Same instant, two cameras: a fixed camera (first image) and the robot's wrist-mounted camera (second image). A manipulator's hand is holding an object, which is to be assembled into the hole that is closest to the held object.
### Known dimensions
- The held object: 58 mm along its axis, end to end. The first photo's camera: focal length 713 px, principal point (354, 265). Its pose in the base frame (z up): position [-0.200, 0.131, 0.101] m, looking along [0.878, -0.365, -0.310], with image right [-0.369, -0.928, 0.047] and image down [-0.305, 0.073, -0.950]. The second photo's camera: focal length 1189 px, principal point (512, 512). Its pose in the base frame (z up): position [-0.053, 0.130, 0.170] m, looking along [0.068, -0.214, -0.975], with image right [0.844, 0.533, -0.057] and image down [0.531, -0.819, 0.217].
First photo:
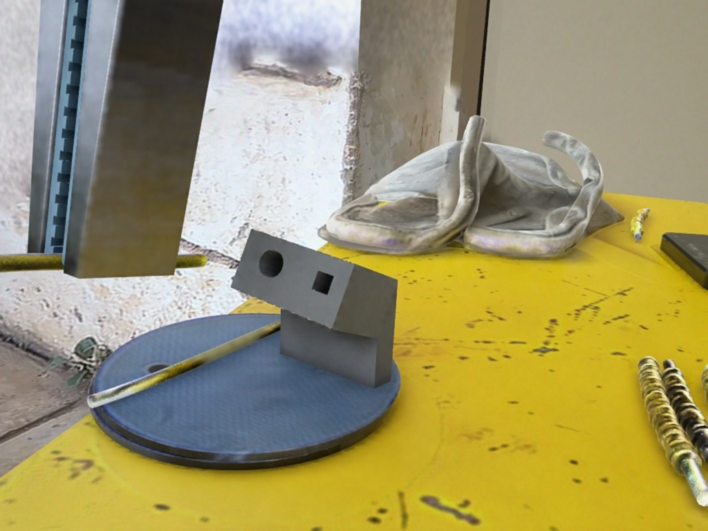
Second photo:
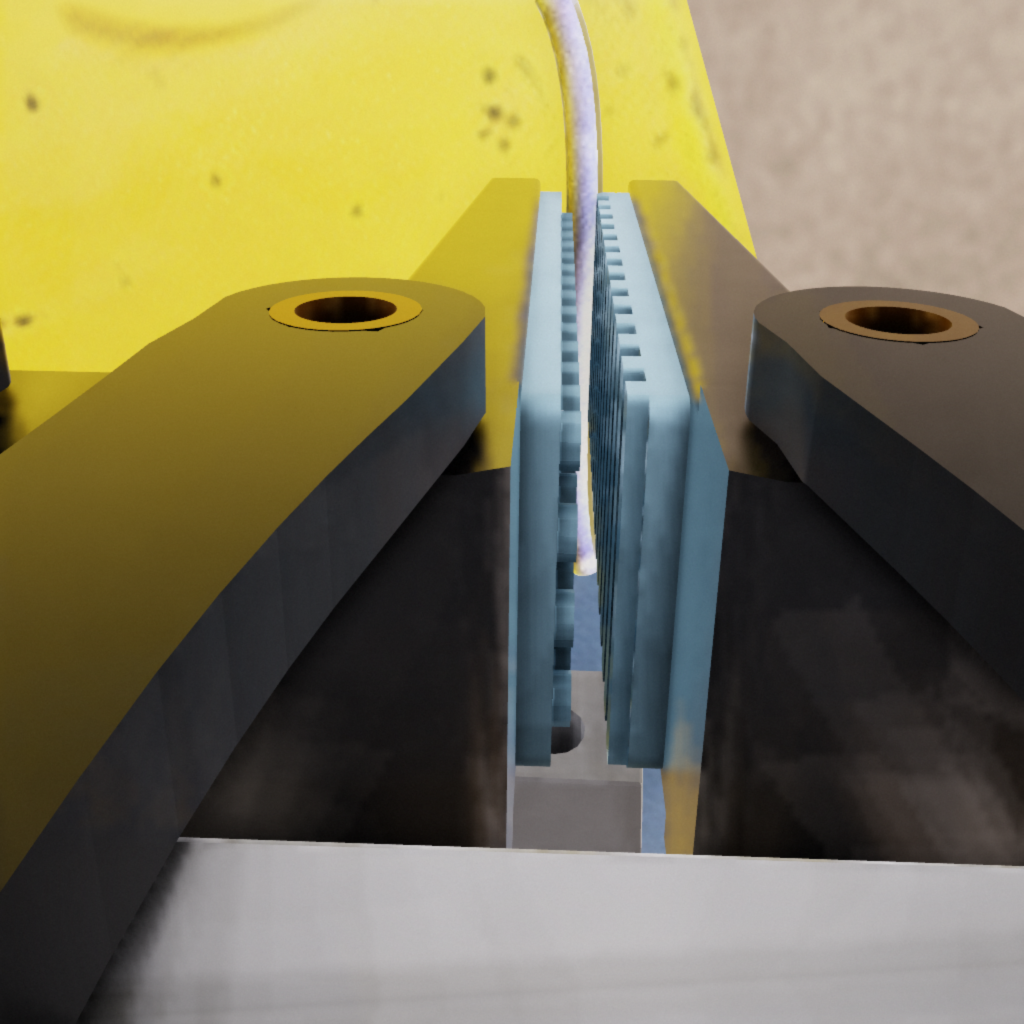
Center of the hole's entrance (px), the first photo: (271, 263)
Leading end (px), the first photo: (203, 260)
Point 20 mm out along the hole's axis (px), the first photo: (222, 248)
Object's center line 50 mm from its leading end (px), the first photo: (8, 262)
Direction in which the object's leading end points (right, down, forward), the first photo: [0.54, -0.02, 0.84]
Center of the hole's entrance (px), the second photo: (550, 729)
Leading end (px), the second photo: (584, 571)
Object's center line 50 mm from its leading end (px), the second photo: (578, 77)
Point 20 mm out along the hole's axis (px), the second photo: (543, 598)
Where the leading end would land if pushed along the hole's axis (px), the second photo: (588, 704)
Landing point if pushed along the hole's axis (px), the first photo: (254, 274)
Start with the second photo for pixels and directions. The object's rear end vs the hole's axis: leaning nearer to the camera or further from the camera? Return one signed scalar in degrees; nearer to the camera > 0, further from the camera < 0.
-12
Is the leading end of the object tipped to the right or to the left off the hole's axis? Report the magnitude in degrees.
Left, 1 deg
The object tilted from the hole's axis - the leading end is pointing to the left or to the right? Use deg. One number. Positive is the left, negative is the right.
1
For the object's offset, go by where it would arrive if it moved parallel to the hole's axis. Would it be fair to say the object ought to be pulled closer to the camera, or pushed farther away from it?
pulled
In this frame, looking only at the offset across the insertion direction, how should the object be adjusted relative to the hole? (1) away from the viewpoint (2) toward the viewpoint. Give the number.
2
